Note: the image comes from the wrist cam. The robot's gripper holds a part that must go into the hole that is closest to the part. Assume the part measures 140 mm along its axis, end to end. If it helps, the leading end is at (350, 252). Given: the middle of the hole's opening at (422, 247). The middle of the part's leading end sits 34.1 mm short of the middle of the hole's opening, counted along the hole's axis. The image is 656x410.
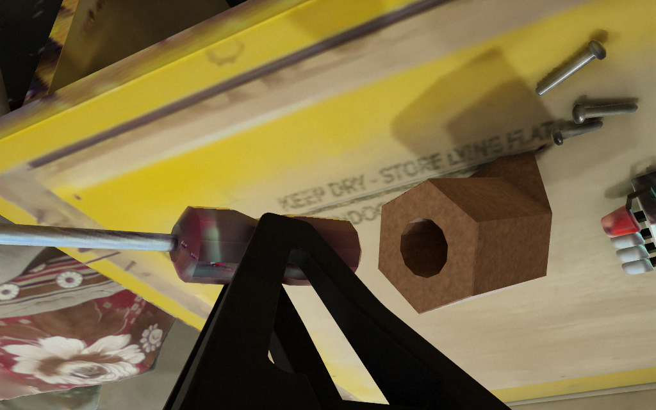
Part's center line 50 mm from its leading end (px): (197, 244)
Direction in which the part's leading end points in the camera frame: [0.82, 0.09, 0.56]
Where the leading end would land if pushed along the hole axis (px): (418, 242)
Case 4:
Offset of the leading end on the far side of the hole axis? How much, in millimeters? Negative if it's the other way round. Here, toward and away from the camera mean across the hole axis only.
1.4
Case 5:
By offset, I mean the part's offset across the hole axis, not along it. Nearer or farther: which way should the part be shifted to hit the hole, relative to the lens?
Nearer
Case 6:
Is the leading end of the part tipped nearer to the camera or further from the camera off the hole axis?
Nearer
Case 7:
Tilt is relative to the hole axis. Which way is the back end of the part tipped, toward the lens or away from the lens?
Away from the lens
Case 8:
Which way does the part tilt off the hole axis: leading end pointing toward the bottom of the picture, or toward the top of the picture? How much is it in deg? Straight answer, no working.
Down, 9 deg
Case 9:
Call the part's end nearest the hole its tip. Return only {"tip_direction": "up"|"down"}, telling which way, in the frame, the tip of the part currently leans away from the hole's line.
{"tip_direction": "down"}
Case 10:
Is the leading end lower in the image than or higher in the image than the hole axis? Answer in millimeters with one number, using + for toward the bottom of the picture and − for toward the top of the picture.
-2.0
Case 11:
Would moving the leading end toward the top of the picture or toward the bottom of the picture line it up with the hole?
Down
